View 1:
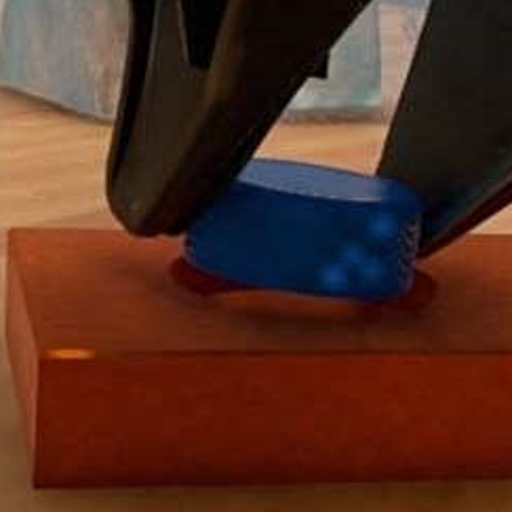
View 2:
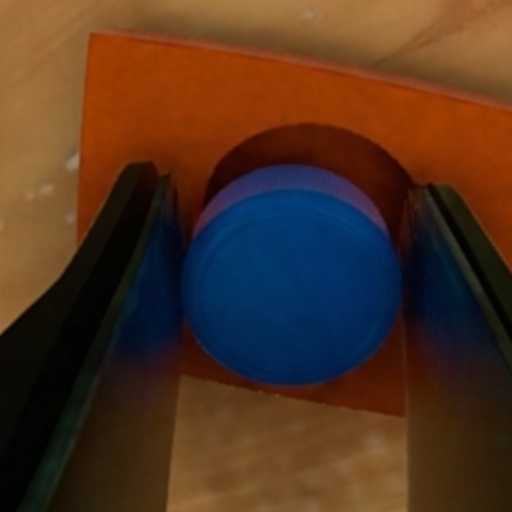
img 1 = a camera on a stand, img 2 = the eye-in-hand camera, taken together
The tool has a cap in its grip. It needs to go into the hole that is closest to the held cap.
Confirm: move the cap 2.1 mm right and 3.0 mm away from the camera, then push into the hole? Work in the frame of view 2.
Not yet. That move goes the wrong way. Tilt the cap's rear end 5.0° left, pivoting on its leading end. Move the cap 2.1 mm right and 3.0 mm toward the camera. Then push it straight in.
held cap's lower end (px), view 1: (295, 267)
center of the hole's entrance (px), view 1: (303, 276)
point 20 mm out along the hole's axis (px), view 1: (314, 129)
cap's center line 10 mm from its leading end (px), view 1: (307, 193)
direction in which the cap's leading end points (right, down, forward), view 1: [-0.14, 0.97, 0.19]
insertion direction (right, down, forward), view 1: [-0.06, 0.97, 0.22]
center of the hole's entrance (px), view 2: (308, 241)
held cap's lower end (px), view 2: (290, 262)
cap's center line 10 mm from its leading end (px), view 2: (291, 295)
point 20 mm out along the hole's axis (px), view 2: (299, 308)
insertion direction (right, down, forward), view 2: [0.11, -0.36, 0.93]
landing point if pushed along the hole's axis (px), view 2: (292, 256)
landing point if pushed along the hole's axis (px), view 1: (294, 282)
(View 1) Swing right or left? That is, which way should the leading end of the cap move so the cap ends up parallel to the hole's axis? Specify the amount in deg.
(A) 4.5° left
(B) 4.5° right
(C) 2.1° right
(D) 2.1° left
B
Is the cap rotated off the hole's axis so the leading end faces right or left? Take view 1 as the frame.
left
